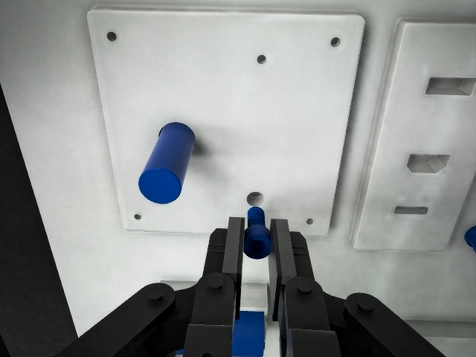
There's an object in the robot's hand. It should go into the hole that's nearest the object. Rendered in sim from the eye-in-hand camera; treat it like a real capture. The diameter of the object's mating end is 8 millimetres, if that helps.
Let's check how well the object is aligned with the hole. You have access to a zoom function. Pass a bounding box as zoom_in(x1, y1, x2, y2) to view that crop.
zoom_in(200, 170, 300, 270)
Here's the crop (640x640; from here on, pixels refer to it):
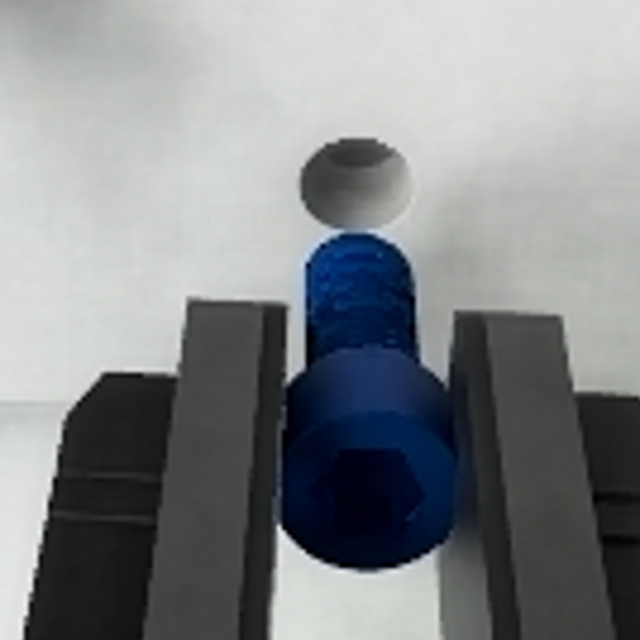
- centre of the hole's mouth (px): [357, 186]
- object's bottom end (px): [358, 276]
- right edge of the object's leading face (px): [413, 275]
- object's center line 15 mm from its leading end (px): [363, 384]
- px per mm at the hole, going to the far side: 10.5
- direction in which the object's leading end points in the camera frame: [0.02, -0.41, 0.91]
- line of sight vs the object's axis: 30 degrees
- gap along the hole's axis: 12 mm
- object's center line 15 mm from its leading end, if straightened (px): [361, 404]
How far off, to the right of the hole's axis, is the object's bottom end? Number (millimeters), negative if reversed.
0
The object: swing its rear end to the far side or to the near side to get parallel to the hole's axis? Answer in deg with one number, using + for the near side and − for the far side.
-7
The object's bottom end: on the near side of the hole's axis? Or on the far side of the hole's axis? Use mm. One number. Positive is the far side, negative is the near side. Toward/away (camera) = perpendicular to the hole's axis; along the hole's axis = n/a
0
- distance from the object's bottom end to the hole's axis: 0 mm
